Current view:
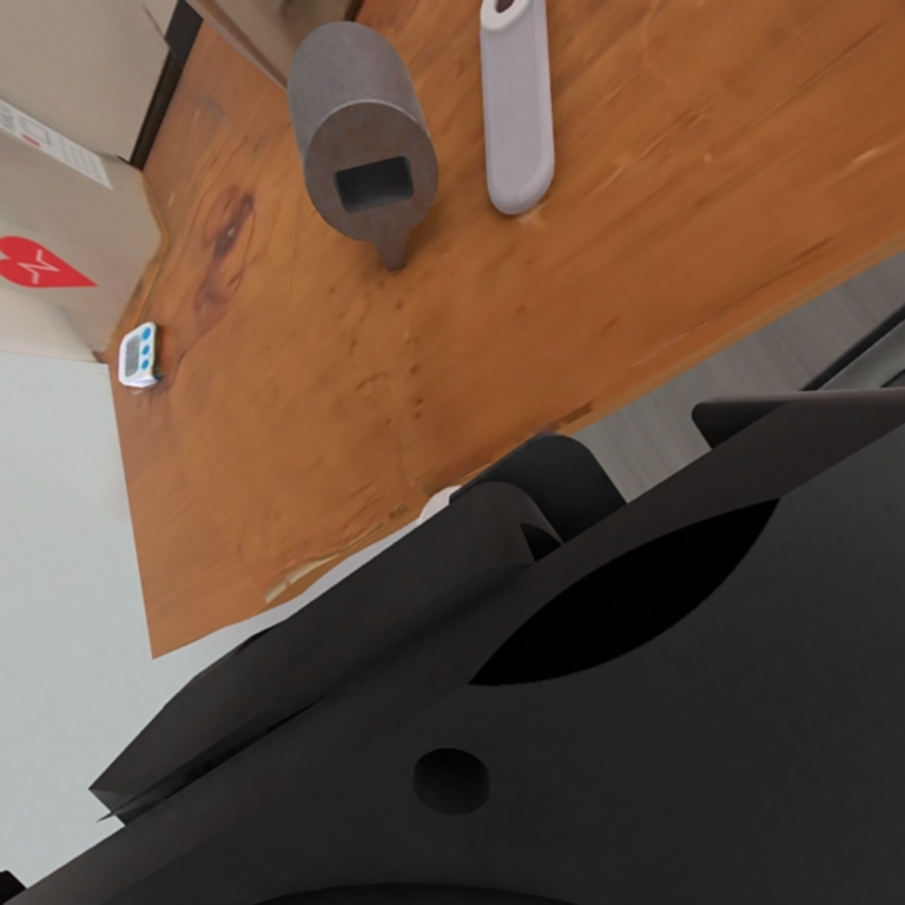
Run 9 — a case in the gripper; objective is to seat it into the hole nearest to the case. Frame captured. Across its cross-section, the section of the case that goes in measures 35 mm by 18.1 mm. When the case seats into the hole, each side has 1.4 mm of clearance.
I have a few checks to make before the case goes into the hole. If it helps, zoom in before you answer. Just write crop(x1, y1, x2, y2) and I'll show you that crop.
crop(70, 30, 620, 580)
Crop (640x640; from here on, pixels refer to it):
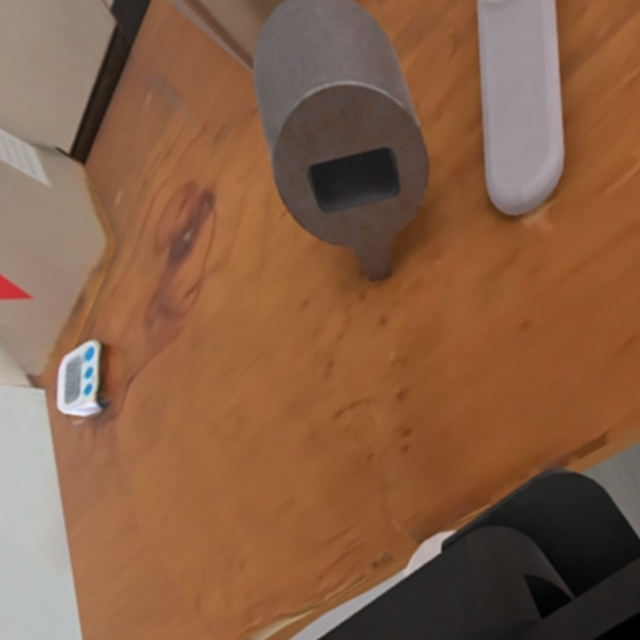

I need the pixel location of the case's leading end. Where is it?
(431, 541)

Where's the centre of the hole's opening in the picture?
(355, 182)

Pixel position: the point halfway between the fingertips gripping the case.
(466, 597)

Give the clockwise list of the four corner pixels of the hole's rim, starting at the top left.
(302, 166), (394, 144), (401, 195), (321, 215)

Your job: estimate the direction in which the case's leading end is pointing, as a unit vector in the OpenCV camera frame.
[-0.49, -0.78, 0.38]

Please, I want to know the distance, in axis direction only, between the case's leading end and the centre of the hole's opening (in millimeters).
156

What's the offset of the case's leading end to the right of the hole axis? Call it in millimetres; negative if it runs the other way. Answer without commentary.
-8

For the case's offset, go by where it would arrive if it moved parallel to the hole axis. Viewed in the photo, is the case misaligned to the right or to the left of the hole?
Left

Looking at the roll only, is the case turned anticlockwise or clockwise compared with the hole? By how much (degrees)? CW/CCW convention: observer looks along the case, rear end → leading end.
27° clockwise

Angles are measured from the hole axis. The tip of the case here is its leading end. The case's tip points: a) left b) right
a

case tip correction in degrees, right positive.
15

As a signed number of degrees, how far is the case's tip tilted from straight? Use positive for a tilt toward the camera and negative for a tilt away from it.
-15°

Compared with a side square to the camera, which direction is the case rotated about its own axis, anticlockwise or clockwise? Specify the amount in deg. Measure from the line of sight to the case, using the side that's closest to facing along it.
27° clockwise

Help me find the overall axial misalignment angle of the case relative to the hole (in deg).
21
